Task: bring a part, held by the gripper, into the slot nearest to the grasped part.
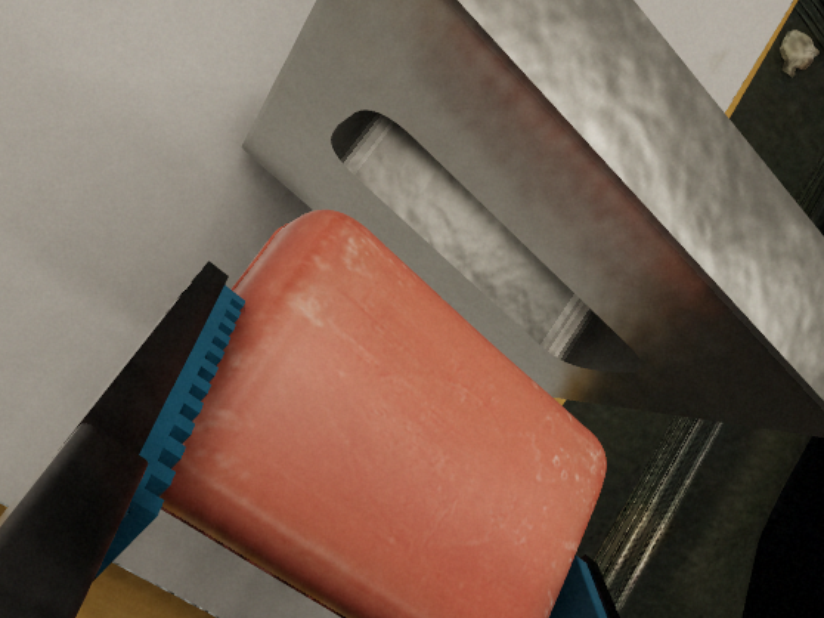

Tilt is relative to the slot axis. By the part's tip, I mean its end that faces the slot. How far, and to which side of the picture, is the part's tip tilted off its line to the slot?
5° to the left
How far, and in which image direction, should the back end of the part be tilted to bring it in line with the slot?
5° to the left
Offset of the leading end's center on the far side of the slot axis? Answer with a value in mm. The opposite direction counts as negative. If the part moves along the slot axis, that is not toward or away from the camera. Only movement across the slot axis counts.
-10.3
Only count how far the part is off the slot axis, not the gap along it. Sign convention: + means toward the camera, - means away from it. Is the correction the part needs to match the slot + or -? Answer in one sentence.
The correction is -.
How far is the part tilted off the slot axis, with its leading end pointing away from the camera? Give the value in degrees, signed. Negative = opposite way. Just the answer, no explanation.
12
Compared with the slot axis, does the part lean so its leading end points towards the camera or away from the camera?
Away
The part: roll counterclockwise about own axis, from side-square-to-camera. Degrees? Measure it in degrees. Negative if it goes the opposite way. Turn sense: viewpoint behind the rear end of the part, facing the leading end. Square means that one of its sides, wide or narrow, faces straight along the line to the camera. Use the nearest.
-26
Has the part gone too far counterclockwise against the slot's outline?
No
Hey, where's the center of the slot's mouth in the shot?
(486, 258)
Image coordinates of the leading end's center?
(456, 339)
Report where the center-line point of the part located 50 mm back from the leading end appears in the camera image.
(326, 573)
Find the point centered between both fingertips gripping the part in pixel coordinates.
(398, 467)
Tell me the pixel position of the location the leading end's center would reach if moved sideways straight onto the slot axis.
(430, 337)
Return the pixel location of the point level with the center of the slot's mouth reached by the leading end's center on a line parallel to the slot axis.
(515, 253)
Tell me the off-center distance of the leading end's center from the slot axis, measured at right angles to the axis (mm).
11.2 mm
